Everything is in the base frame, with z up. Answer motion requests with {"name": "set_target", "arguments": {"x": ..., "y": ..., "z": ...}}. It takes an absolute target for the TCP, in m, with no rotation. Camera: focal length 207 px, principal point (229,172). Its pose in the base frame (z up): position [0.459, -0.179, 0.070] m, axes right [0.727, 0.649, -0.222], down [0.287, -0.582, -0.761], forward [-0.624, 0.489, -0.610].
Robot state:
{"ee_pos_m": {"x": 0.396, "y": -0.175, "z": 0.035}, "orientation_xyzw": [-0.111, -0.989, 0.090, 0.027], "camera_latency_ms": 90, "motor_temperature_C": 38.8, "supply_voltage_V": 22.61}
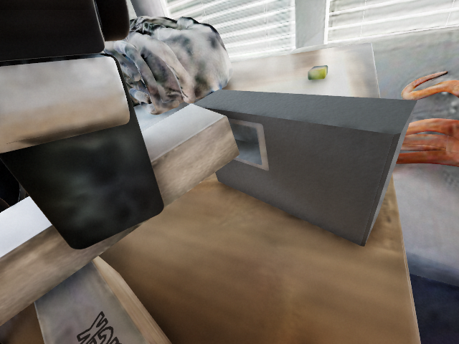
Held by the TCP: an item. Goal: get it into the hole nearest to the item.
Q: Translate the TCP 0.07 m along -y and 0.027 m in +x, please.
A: {"name": "set_target", "arguments": {"x": 0.423, "y": -0.245, "z": 0.035}}

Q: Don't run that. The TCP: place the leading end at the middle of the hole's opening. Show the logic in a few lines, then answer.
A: Now at {"x": 0.396, "y": -0.175, "z": 0.035}
Move by {"x": 0.002, "y": 0.005, "z": -0.008}
x: 0.396 + 0.002 = 0.398
y: -0.175 + 0.005 = -0.170
z: 0.035 - 0.008 = 0.027
=> {"name": "set_target", "arguments": {"x": 0.398, "y": -0.170, "z": 0.027}}

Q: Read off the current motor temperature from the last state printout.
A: 38.8 C
